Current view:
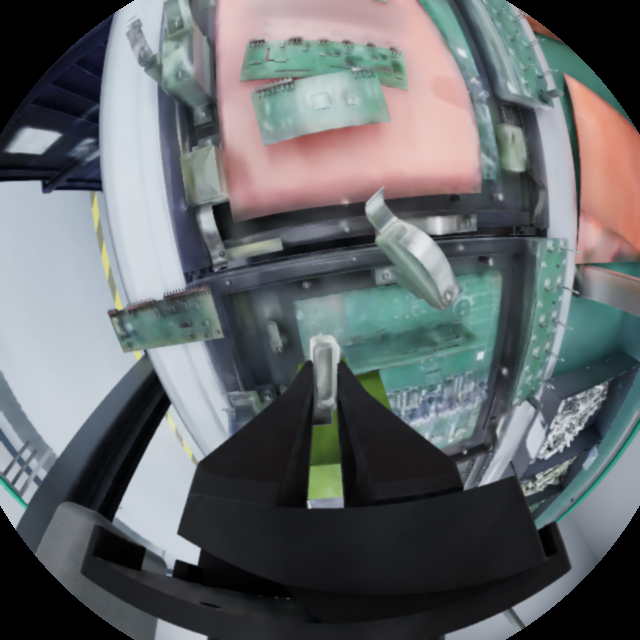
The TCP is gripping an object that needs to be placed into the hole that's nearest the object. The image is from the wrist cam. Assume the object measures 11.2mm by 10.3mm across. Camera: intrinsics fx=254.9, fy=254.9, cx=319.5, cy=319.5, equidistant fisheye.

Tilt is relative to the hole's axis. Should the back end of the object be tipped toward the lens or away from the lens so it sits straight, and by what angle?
Toward the lens, 3°

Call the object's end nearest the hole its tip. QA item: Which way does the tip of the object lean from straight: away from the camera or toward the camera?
The tip leans 3° toward the camera.

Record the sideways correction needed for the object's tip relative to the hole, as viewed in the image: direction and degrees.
Right, 9°

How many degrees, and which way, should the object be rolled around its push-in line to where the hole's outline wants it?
9° clockwise.

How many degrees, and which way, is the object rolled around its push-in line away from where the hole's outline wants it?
9° counterclockwise.

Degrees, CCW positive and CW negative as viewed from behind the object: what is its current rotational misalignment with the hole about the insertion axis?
9°

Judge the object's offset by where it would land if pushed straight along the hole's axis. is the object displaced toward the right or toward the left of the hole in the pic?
toward the right

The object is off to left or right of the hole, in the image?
Right

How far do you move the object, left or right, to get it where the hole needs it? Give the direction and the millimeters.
3.4 mm left

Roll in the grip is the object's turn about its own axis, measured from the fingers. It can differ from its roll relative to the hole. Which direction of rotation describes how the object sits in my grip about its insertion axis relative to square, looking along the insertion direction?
Counterclockwise

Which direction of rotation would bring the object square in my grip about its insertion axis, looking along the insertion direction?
Clockwise

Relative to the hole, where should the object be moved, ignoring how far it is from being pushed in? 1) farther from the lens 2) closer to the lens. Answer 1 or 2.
1

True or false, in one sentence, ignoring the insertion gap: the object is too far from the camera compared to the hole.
False, it is not too far from the camera.

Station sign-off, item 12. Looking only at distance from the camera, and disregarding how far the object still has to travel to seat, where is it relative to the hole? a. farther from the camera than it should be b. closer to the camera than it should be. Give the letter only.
b
